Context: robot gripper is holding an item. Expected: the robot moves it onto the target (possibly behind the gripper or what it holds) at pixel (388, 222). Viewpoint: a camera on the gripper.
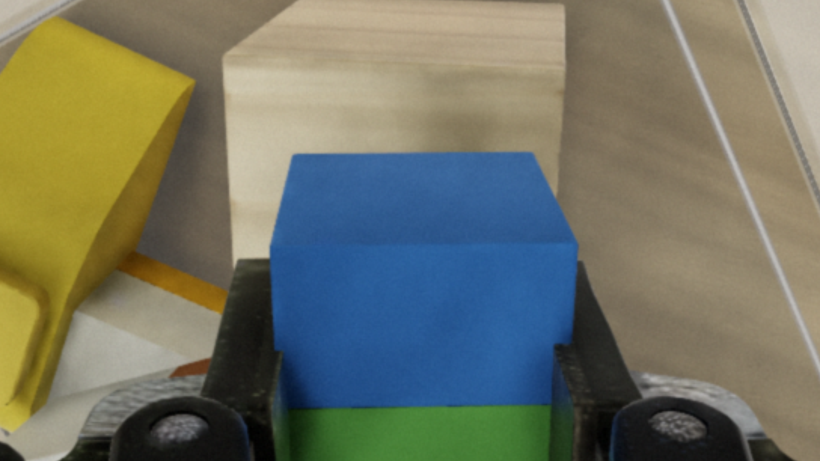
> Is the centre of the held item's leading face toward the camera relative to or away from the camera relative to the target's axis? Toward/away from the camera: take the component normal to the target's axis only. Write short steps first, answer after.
Leading end at (412,290), target at (388,222)
Gap along the axis ≈ 16.7 mm
Pushed straight on, it lands at (427,242)
Its miss has a component of 5.7 px away from the camera
Scale that way ≈ 5.9 px/mm
Offset = 5.7 / 5.9 = 1.0 mm
So: away
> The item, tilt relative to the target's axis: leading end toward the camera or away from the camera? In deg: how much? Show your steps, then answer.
Leading end at (412,290)
30 mm back along its center line: (422,404)
If it were straight, that would be at (376,407)
The difference has a component of 16.1 px toward the camera
At about 7.57 px/mm, that's 16.1 / 7.57 = 2.1 mm
Its back end leans asin(2.1 / 30) = 4° that way, so its leading end points away from the camera
So: away, 4°
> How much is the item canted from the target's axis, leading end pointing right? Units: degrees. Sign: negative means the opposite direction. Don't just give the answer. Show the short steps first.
Leading end at (412,290)
30 mm back along its center line: (422,404)
If it were straight, that would be at (376,407)
The difference has a component of 42.3 px right
At about 8.94 px/mm, that's 42.3 / 8.94 = 4.7 mm
Its back end leans asin(4.7 / 30) = 9° that way, so its leading end points left
So: -9
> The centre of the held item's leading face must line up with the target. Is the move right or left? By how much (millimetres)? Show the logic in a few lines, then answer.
Leading end at (412,290), target at (388,222)
Gap along the axis ≈ 16.7 mm
Pushed straight on, it lands at (427,242)
Its miss has a component of 43.6 px right
Scale that way ≈ 6.48 px/mm
Offset = 43.6 / 6.48 = 6.7 mm
So: left, 6.7 mm
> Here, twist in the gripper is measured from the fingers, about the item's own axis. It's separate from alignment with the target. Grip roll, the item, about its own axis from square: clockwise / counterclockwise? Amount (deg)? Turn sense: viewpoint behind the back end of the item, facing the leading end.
0°
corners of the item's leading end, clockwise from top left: (291,152), (533,150), (521,413), (302,417)
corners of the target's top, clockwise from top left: (219,52), (567,68), (544,379), (235,353)
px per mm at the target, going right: 6.5
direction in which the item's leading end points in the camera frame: [-0.03, -0.35, 0.94]
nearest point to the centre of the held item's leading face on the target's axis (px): (369,267)
